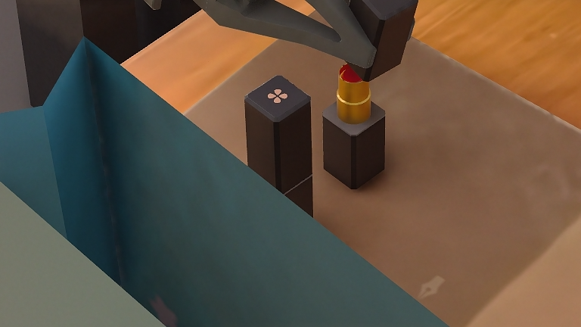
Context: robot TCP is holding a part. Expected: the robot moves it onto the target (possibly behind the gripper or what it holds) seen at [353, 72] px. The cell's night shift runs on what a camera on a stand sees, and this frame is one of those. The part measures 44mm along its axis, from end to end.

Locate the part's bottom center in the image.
(369, 55)
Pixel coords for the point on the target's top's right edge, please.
(369, 72)
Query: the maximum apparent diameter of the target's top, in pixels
31 px
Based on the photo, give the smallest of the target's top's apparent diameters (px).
21 px
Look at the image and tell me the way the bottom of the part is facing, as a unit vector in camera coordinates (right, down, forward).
[-0.13, 0.55, 0.82]
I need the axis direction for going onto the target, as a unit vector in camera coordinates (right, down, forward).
[0.02, 0.69, 0.72]
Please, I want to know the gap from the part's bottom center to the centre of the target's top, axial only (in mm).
9 mm
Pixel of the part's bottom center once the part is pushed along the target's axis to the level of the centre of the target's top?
(369, 70)
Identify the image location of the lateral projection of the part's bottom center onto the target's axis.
(353, 58)
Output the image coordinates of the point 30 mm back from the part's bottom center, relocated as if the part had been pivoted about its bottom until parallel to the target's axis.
(369, 2)
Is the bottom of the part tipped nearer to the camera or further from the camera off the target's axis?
further
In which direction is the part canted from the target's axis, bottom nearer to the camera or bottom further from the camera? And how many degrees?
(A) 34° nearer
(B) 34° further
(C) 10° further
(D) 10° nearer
C
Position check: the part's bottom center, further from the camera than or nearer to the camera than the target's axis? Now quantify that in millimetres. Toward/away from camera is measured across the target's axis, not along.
further, 1 mm
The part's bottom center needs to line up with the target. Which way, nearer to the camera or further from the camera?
nearer
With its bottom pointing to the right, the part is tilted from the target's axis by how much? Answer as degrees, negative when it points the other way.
-9
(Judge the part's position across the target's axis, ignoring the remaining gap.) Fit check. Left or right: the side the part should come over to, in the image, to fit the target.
Left
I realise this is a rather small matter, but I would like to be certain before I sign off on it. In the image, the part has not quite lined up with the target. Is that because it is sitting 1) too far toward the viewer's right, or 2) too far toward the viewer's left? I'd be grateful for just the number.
1
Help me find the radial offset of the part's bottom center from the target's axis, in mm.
7 mm
